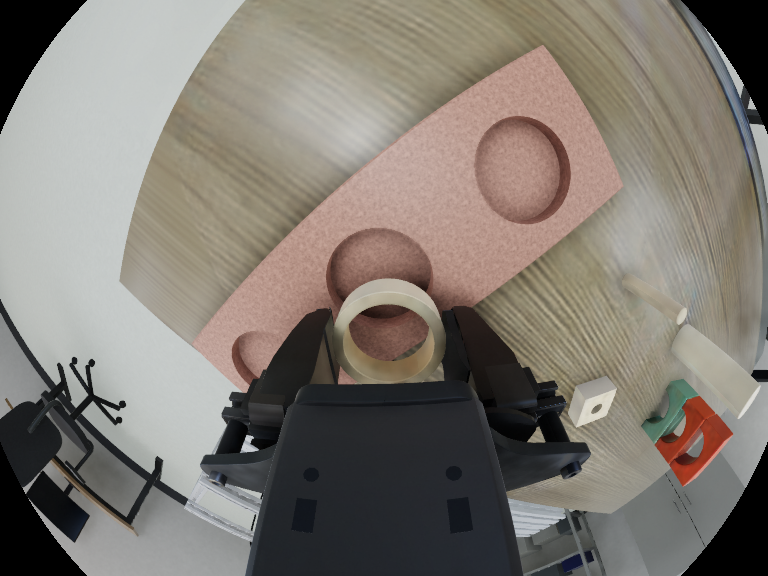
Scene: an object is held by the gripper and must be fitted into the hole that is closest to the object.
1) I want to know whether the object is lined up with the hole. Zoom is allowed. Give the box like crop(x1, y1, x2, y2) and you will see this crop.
crop(250, 160, 480, 390)
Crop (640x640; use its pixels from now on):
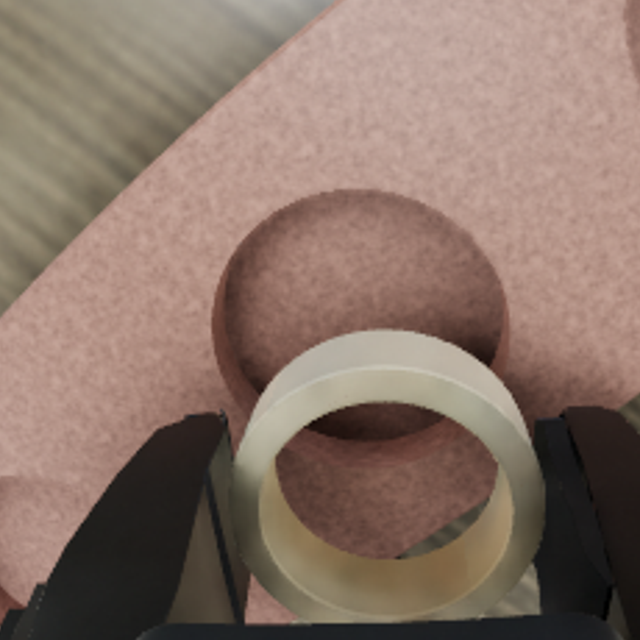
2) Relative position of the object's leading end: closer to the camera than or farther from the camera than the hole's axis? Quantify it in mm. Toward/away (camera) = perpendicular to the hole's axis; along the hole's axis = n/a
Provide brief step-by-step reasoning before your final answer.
Leading end at [387, 464], hole at [360, 338]
Gap along the axis ≈ 11.7 mm
Pushed straight in, it lands at [388, 426]
Its miss has a component of 86.2 px farther from the camera
Scale that way ≈ 6.02 px/mm
Offset = 86.2 / 6.02 = 14.3 mm
=> 14.3 mm farther
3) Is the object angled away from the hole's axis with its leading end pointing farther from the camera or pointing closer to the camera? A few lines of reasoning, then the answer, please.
Leading end at [387, 464]
10 mm back along its center line: [387, 499]
If it were straight, that would be at [386, 503]
The difference has a component of 3.6 px closer to the camera
At about 6.39 px/mm, that's 3.6 / 6.39 = 0.6 mm
Its tail end leans asin(0.6 / 10) = 3° that way, so its leading end points farther from the camera
=> farther
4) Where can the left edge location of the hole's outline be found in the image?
[210, 329]
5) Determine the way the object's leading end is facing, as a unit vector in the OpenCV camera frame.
[0.02, -0.33, 0.94]
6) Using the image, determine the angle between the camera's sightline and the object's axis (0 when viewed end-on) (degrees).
27
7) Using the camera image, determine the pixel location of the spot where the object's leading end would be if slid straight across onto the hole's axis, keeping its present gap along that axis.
[356, 370]
